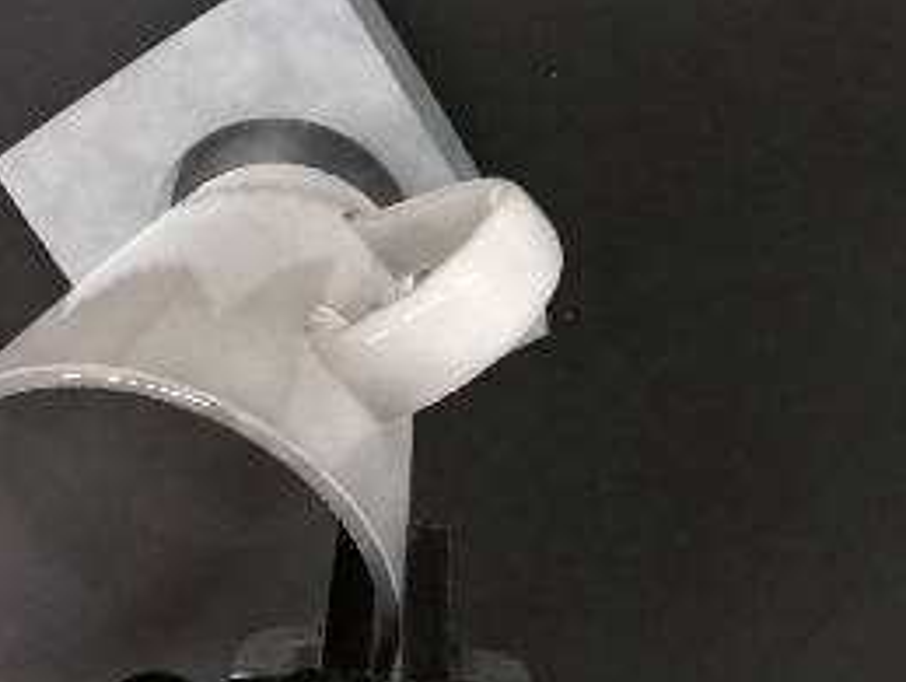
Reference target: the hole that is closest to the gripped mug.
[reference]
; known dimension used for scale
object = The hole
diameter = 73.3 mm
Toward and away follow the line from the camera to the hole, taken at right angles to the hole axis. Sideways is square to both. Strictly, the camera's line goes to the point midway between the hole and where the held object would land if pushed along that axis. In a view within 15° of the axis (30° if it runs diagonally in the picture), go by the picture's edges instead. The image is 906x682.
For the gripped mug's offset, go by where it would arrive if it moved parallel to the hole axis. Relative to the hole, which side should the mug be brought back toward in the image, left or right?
Left

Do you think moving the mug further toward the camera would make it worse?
No
